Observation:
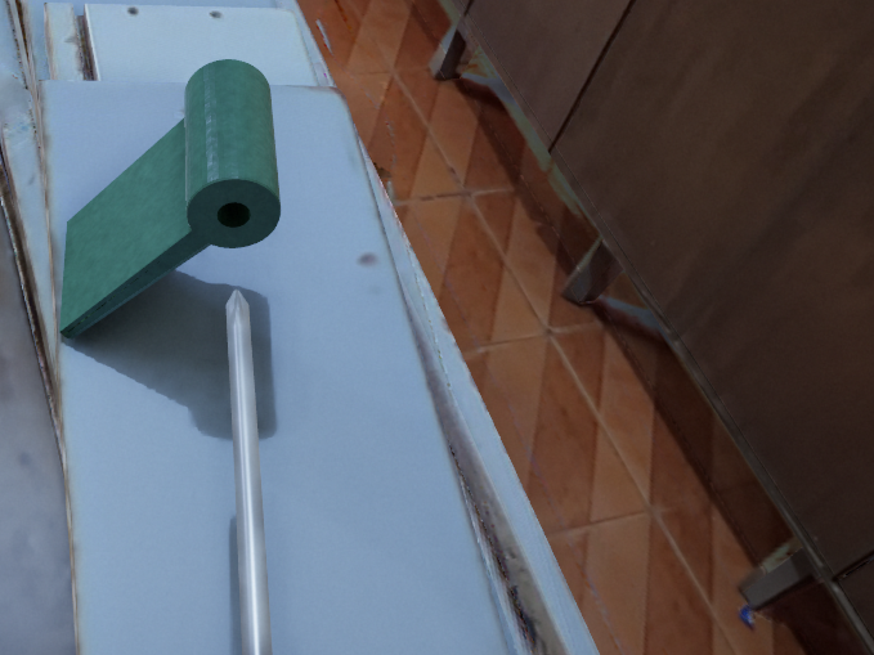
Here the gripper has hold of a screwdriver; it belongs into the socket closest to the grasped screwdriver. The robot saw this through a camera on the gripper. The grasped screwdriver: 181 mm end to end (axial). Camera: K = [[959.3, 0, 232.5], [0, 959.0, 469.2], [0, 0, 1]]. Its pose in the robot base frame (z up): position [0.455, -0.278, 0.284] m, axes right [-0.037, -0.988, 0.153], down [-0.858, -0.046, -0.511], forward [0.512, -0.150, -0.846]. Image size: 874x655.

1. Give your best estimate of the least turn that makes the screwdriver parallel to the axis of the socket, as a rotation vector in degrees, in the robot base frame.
[0, -5, 1]

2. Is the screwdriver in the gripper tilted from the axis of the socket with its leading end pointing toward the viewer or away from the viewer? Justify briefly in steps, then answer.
If it were straight, the screwdriver would be seen about 49° from end-on
It's seen about 43° from end-on
Its tail end leans 49 - 43 = 6° toward the viewer, so its leading end points away from the viewer
So: Away

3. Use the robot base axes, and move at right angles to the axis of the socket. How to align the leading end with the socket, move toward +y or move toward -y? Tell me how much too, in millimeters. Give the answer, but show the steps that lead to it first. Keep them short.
Move to the right ≈ 0.2 mm, along [0.00, -0.98, 0.19]
Move away from the viewer ≈ 1.7 mm, along [0.00, -0.19, -0.98]
y: 0.2 × -0.98 + 1.7 × -0.19 = -0.5 mm
So: -y, 0.5 mm

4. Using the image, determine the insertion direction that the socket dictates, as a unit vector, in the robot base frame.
[1.00, 0.00, 0.00]

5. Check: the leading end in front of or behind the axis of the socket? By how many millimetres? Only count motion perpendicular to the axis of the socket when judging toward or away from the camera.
In front, 1.7 mm
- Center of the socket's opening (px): x=233, y=215
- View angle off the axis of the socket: 44°
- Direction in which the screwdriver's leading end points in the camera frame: [-0.04, -0.81, 0.59]
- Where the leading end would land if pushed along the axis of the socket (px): x=232, y=209
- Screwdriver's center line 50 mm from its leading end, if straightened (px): x=247, y=493
